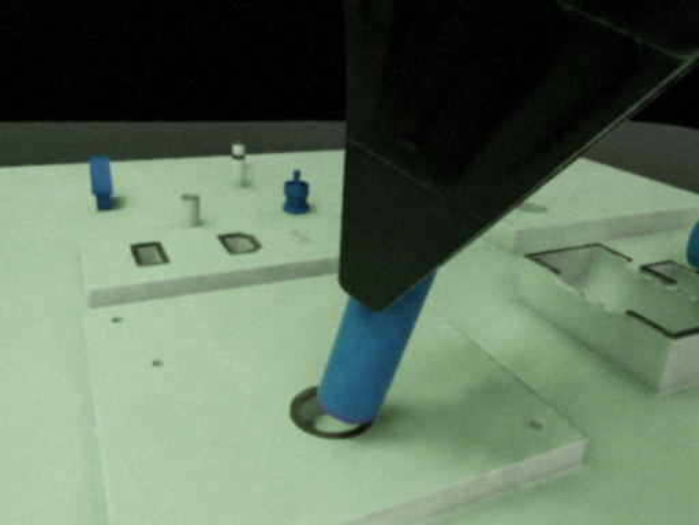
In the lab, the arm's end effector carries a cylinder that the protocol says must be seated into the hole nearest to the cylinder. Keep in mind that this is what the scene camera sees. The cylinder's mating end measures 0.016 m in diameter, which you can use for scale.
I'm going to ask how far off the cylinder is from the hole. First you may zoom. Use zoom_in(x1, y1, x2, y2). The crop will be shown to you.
zoom_in(190, 245, 470, 525)
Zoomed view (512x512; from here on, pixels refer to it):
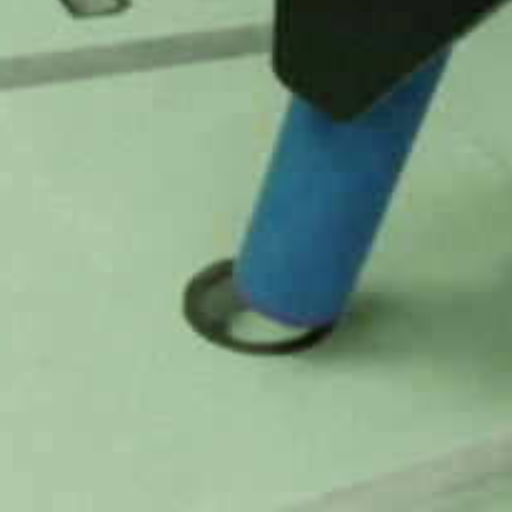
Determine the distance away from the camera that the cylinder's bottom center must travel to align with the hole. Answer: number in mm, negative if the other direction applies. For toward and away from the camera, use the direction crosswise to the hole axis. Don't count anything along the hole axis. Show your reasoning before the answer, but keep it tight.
Bottom at (290, 286), hole at (262, 302)
Gap along the axis ≈ 6.1 mm
Pushed straight in, it lands at (287, 323)
Its miss has a component of 18.9 px nearer to the camera
Scale that way ≈ 4.61 px/mm
Offset = 18.9 / 4.61 = 4.1 mm
=> 4.1
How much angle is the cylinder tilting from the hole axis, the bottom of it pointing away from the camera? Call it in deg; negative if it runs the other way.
6
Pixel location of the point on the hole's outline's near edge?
(259, 343)
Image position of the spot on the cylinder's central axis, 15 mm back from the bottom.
(321, 200)
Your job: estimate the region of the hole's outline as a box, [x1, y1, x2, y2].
[201, 266, 324, 342]
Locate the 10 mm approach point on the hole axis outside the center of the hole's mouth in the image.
(265, 242)
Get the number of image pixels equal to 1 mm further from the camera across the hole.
4.5
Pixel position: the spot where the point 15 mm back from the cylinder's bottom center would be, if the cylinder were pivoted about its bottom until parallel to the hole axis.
(296, 189)
